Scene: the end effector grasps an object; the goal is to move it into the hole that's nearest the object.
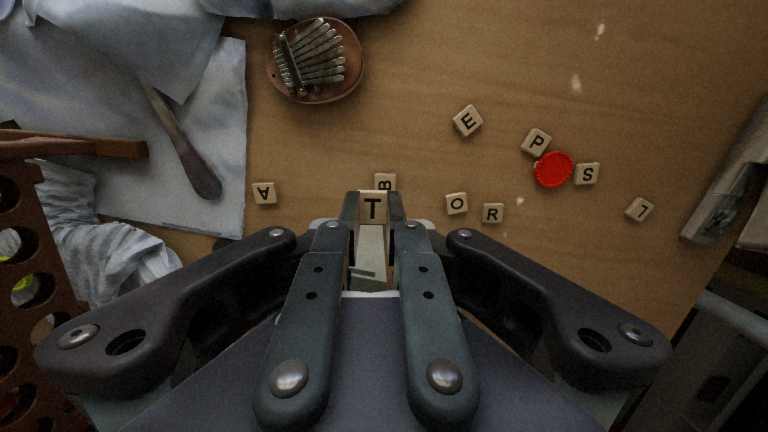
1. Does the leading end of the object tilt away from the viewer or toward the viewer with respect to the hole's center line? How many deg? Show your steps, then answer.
Leading end at [372, 224]
10 mm back along its center line: [373, 206]
If it were straight, that would be at [376, 207]
The difference has a component of 0.3 px away from the viewer
At about 0.55 px/mm, that's 0.3 / 0.55 = 0.5 mm
Its rear end leans asin(0.5 / 10) = 3° that way, so its leading end points toward the viewer
Final answer: Toward, 3°

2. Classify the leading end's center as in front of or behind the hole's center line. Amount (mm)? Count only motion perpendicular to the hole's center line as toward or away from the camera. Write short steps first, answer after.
Leading end at [372, 224], hole at [359, 271]
Gap along the axis ≈ 35.1 mm
Pushed straight in, it lands at [359, 277]
Its miss has a component of 5.6 px toward the viewer
Scale that way ≈ 0.91 px/mm
Offset = 5.6 / 0.91 = 6.2 mm
Final answer: In front, 6.2 mm
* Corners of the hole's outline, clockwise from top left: [343, 266], [375, 272], [375, 277], [342, 271]
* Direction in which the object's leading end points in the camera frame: [-0.03, 0.96, 0.27]
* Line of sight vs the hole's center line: 58°
